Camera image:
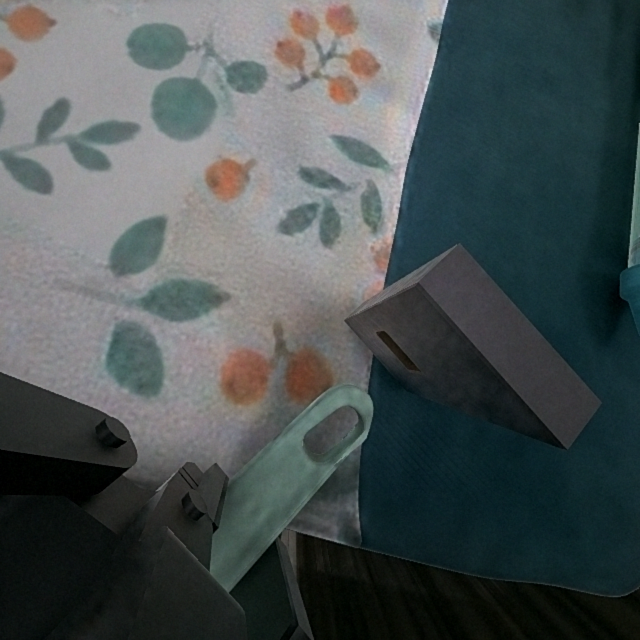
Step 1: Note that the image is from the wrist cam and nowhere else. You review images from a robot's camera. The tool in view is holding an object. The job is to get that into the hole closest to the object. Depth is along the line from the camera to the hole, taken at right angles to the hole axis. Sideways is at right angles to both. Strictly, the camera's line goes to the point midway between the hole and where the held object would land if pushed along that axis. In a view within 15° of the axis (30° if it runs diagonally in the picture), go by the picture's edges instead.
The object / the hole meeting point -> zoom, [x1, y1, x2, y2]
[160, 240, 500, 580]
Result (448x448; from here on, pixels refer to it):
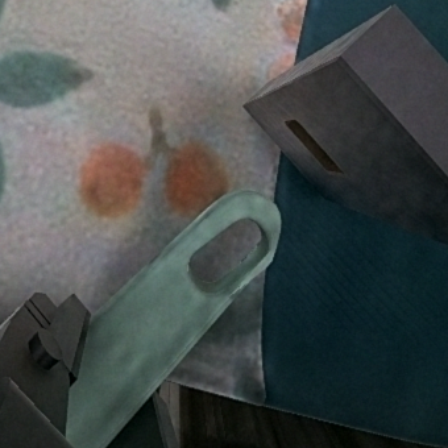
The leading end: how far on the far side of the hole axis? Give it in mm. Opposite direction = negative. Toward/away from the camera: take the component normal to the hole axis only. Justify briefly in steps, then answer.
Leading end at [270, 199], hole at [312, 146]
Gap along the axis ≈ 19.7 mm
Pushed straight in, it lands at [321, 147]
Its miss has a component of 5.3 px closer to the camera
Scale that way ≈ 1.17 px/mm
Offset = 5.3 / 1.17 = 4.5 mm
So: -4.5
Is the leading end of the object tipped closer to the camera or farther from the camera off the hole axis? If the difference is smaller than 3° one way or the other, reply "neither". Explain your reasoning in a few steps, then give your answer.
If it were straight, the object would be seen about 84° from end-on
It's seen about 85° from end-on
Its back end leans 85 - 84 = 1° farther from the camera, so its leading end points closer to the camera
So: neither
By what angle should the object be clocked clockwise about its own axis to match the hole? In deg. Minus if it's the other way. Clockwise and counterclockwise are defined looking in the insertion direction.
1
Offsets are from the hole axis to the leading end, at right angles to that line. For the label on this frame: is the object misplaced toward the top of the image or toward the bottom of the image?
Bottom
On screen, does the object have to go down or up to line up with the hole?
Up
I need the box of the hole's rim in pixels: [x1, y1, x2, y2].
[283, 119, 344, 173]
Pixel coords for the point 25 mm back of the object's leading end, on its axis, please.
[198, 271]
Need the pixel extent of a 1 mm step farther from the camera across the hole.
1.1
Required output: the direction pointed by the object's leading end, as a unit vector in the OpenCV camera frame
[0.73, -0.66, 0.15]
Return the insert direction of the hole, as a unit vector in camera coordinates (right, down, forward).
[0.74, -0.65, 0.17]
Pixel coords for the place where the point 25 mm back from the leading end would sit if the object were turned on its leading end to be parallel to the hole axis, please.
[197, 272]
